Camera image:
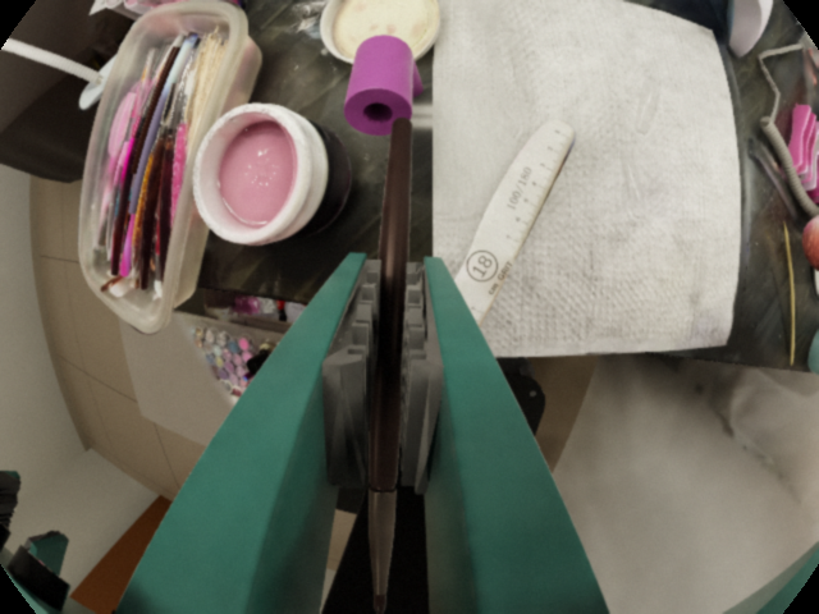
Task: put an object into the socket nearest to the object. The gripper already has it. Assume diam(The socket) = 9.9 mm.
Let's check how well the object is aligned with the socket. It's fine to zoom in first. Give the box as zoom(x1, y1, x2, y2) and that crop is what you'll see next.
zoom(330, 60, 470, 200)
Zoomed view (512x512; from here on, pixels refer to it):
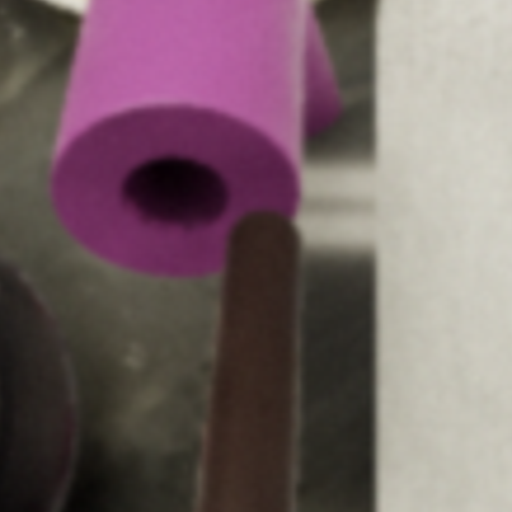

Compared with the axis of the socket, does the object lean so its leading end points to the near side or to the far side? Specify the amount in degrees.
Near side, 6°

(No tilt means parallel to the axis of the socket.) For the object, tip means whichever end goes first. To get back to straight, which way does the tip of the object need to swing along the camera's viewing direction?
Away from the camera

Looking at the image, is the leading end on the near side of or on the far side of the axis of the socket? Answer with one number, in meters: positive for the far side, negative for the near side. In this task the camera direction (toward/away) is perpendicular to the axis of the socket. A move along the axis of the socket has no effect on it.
-0.0032

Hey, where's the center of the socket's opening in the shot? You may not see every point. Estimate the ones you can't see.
[174, 196]

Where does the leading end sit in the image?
[266, 224]

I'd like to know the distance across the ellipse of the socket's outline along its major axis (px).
109 px

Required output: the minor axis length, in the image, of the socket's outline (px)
76 px

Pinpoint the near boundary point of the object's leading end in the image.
[268, 202]

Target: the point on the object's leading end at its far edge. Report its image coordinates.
[263, 246]

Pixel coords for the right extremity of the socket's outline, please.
[229, 198]

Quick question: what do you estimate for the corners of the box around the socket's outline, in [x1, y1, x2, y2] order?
[120, 157, 228, 232]

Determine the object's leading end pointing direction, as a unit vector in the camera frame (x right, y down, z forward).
[0.05, -0.99, 0.15]

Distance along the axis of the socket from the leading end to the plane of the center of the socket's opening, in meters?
0.0067 m

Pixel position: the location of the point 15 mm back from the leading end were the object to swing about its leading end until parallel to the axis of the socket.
[261, 350]

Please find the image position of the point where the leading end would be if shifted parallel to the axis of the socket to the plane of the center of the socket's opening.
[267, 176]
